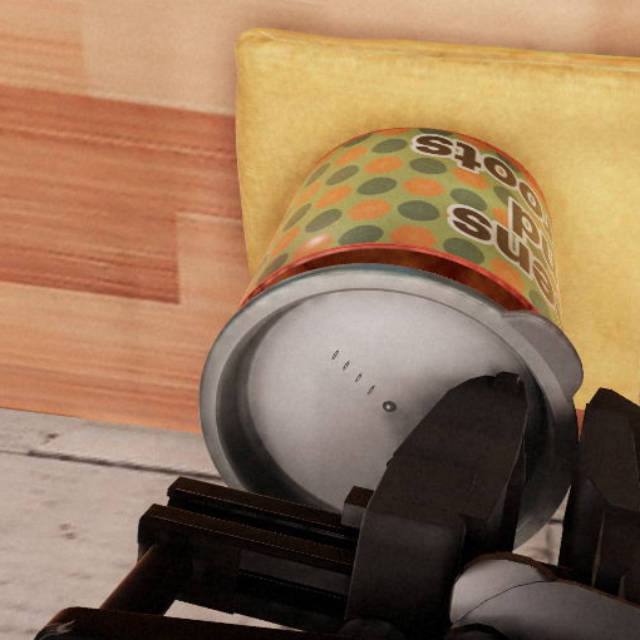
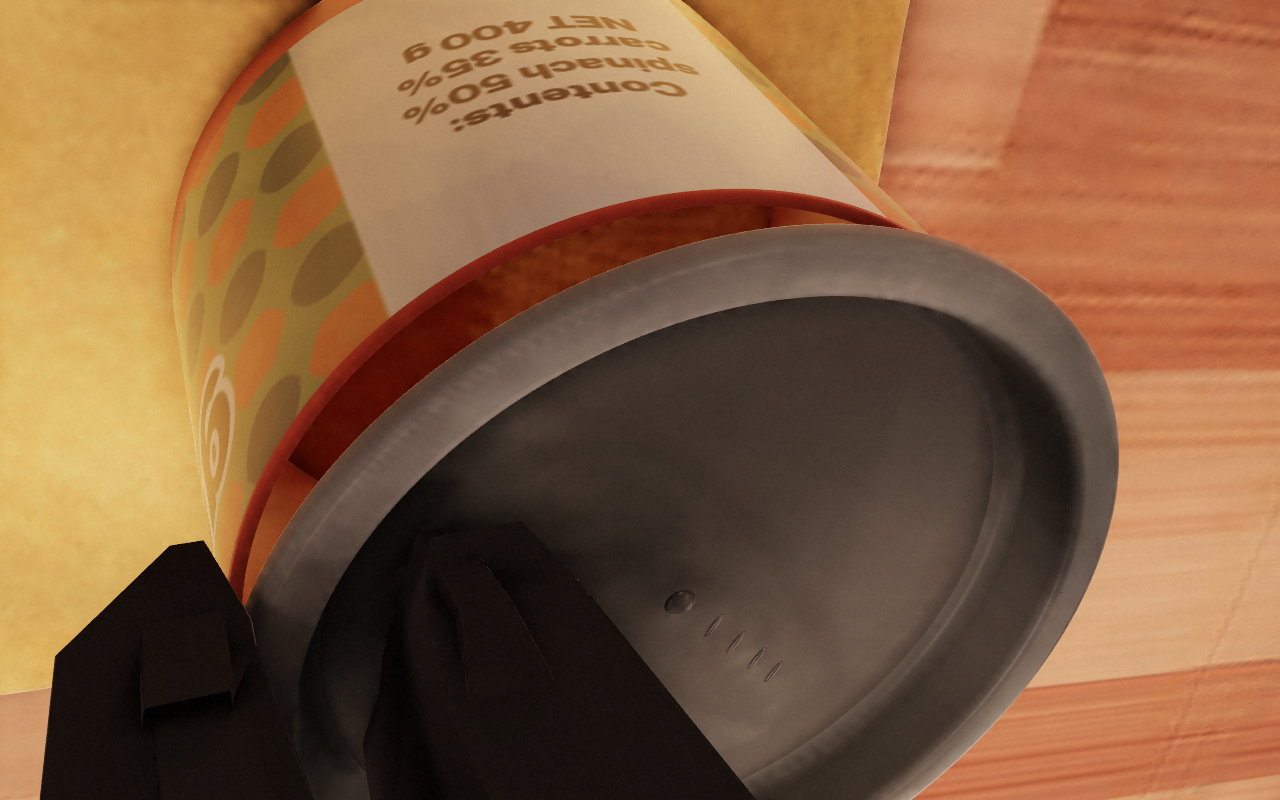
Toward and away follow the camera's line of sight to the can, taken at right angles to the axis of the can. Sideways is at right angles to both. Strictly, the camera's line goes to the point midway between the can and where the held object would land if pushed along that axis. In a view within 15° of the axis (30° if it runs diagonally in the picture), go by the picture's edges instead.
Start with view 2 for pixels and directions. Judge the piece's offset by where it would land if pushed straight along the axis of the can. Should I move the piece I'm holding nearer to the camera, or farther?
I should move it farther.
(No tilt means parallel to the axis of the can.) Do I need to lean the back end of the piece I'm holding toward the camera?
Yes.
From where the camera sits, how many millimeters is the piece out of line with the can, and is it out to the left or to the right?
1 mm, to the right
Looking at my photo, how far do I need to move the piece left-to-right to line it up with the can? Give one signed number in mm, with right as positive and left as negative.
-1 mm
